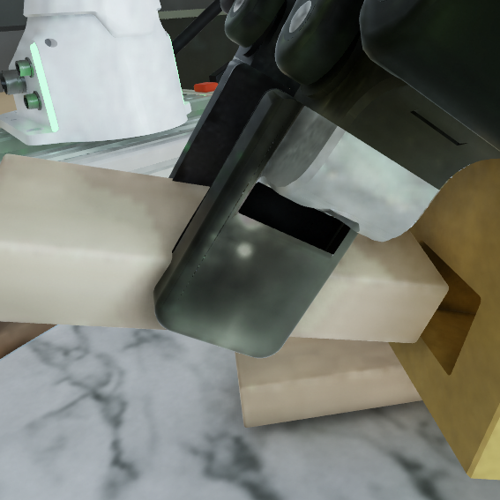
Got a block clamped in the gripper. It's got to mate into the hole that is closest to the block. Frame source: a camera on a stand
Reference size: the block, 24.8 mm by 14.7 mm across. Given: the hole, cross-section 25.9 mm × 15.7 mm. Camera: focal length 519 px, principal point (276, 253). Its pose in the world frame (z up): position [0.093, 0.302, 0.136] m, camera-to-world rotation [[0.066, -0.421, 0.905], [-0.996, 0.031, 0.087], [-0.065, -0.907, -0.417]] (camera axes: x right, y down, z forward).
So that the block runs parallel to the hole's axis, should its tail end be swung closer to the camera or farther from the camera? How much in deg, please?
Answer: farther, 7 degrees

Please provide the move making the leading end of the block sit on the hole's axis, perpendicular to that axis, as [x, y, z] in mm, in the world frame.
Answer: [-8.0, -1.3, -1.3]

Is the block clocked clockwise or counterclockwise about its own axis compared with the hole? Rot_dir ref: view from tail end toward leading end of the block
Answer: clockwise

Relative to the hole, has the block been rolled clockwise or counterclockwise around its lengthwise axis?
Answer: clockwise

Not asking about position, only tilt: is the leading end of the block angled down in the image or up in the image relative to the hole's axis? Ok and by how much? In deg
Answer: up, 2 degrees

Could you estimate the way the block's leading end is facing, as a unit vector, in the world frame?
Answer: [0.32, -0.90, -0.29]

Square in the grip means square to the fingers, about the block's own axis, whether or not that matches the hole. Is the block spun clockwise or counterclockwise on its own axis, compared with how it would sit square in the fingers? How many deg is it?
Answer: clockwise, 11 degrees

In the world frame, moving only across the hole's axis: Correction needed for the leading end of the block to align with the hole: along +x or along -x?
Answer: -x

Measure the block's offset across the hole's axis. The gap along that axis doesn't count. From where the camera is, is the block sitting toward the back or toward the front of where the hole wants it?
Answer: back

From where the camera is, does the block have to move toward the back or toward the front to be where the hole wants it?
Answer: front
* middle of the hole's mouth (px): (433, 301)
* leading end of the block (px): (407, 274)
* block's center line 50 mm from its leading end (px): (156, 248)
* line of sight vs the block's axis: 56 degrees
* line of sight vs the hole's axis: 60 degrees
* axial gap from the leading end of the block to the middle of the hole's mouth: 2.8 mm
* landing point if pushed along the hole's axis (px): (419, 276)
